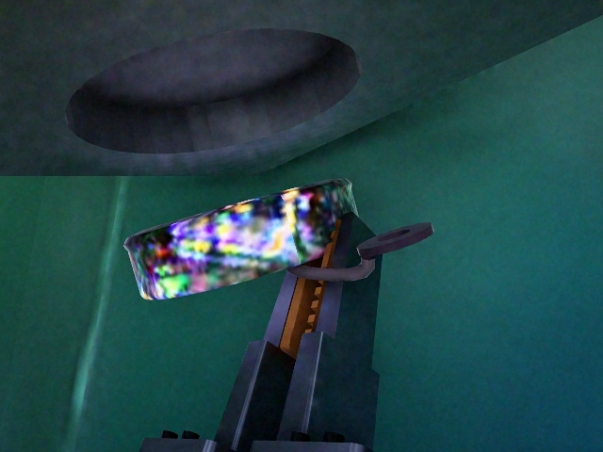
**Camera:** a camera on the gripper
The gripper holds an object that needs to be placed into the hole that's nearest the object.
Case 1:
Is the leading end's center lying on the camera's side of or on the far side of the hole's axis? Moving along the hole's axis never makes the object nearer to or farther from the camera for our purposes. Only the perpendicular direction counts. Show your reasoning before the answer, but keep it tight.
Leading end at (237, 204), hole at (220, 105)
Gap along the axis ≈ 21.2 mm
Pushed straight in, it lands at (224, 143)
Its miss has a component of 36.8 px away from the camera
Scale that way ≈ 1.1 px/mm
Offset = 36.8 / 1.1 = 33.5 mm
Answer: far side
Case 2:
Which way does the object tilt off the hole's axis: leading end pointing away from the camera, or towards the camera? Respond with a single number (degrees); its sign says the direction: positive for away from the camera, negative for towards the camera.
-9
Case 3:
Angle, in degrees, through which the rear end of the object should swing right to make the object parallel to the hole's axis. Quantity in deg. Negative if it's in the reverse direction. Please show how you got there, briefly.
Leading end at (237, 204)
20 mm back along its center line: (254, 263)
If it were straight, that would be at (251, 264)
The difference has a component of 3.3 px right
At about 3.1 px/mm, that's 3.3 / 3.1 = 1.1 mm
Its rear end leans asin(1.1 / 20) = 3° that way, so its leading end points left
Answer: -3
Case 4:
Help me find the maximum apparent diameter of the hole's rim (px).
299 px
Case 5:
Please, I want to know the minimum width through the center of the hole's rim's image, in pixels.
113 px
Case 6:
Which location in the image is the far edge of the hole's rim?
(229, 146)
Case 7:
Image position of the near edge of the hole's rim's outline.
(206, 34)
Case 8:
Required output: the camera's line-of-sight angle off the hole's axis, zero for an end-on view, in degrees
69 degrees
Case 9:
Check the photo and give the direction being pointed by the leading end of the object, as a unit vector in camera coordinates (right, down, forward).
[-0.26, -0.96, -0.06]
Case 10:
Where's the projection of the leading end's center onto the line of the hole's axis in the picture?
(238, 182)
